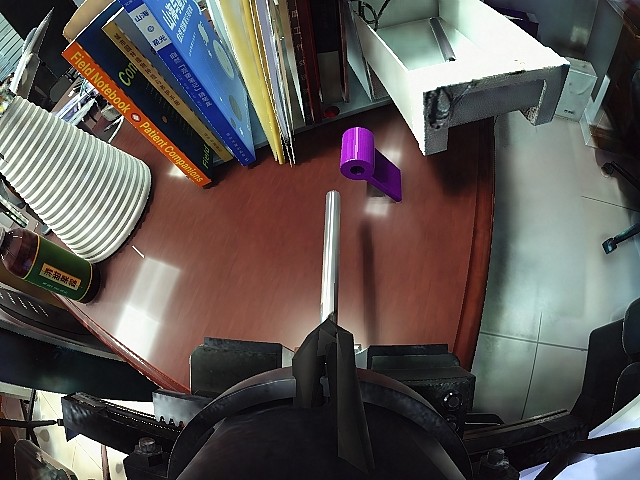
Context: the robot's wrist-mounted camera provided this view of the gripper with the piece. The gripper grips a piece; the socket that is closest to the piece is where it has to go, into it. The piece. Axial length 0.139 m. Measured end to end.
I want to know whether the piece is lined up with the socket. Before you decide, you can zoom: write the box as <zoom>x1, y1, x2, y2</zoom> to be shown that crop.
<zoom>290, 140, 390, 240</zoom>
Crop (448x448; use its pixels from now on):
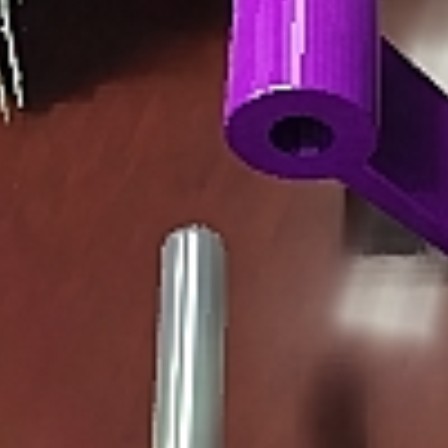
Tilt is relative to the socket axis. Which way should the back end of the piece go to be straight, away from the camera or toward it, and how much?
Away from the camera, 8 degrees.
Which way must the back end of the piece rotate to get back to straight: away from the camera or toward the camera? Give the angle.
Away from the camera, 8°
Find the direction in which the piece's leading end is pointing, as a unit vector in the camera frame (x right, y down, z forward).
[0.05, -0.85, 0.53]
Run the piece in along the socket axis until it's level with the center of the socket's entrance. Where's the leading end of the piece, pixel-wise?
(204, 127)
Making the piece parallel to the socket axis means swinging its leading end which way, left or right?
Right
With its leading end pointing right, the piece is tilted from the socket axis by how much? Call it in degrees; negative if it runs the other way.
-3
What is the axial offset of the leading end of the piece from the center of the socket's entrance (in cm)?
2.26
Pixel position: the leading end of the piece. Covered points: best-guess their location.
(194, 238)
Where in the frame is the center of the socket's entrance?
(301, 136)
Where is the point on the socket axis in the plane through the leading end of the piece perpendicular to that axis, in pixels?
(296, 248)
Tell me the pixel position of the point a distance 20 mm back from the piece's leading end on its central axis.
(191, 339)
